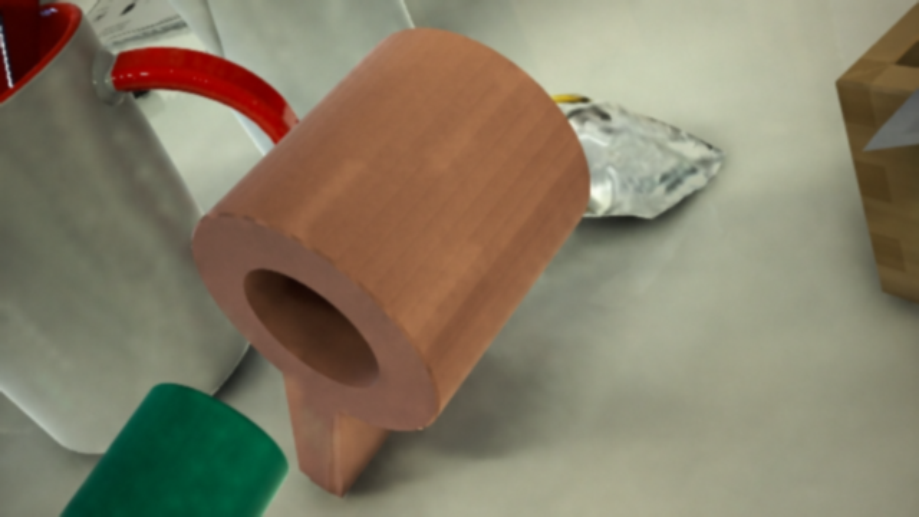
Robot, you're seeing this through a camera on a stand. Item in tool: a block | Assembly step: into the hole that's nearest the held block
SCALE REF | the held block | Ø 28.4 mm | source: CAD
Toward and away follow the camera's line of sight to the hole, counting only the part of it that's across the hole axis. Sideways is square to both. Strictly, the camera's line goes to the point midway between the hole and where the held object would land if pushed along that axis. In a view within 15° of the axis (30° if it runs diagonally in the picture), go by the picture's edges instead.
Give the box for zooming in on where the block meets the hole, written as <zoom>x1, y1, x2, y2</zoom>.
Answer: <zoom>60, 97, 480, 517</zoom>
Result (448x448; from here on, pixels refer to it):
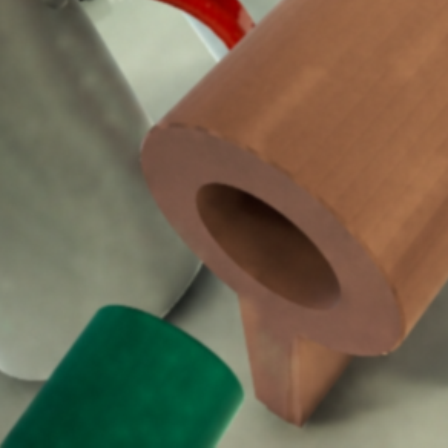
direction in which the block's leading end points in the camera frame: [0.43, -0.74, 0.52]
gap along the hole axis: 0.025 m
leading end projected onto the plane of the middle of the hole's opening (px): [265, 246]
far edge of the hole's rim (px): [246, 272]
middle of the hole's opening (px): [267, 248]
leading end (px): [173, 354]
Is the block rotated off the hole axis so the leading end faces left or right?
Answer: left
